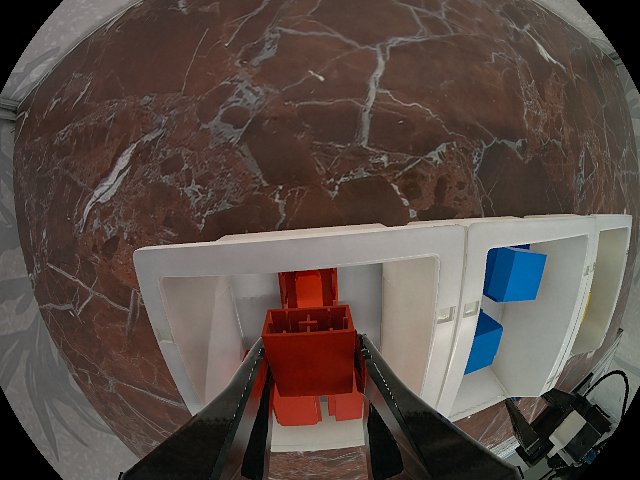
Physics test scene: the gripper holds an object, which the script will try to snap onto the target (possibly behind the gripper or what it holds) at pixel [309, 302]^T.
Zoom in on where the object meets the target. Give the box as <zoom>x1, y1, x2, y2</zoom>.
<zoom>190, 220, 420, 450</zoom>
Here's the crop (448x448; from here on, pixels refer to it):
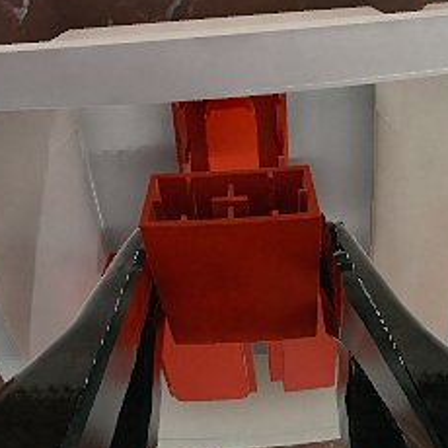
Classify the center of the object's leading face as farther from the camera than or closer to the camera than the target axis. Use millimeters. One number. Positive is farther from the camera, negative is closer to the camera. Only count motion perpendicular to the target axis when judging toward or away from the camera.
+2.7
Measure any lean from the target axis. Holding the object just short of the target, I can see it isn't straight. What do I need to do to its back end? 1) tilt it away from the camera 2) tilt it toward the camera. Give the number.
2
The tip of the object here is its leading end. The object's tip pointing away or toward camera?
toward
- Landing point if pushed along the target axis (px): (234, 169)
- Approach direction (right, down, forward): [-0.06, -0.18, 0.98]
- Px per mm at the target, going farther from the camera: 3.1
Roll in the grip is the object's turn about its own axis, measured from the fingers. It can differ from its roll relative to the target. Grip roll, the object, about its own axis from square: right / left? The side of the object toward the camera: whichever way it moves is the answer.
Left
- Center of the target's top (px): (233, 161)
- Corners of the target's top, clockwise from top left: (168, 84), (286, 76), (291, 226), (186, 234)
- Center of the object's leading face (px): (237, 238)
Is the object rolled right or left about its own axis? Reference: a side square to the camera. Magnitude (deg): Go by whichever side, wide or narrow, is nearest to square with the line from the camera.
Left, 4.1 degrees
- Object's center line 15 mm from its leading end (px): (238, 289)
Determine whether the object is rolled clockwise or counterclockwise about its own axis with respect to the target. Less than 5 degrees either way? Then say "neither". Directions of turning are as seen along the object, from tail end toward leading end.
neither
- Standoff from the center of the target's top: 34.9 mm
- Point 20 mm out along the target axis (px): (234, 195)
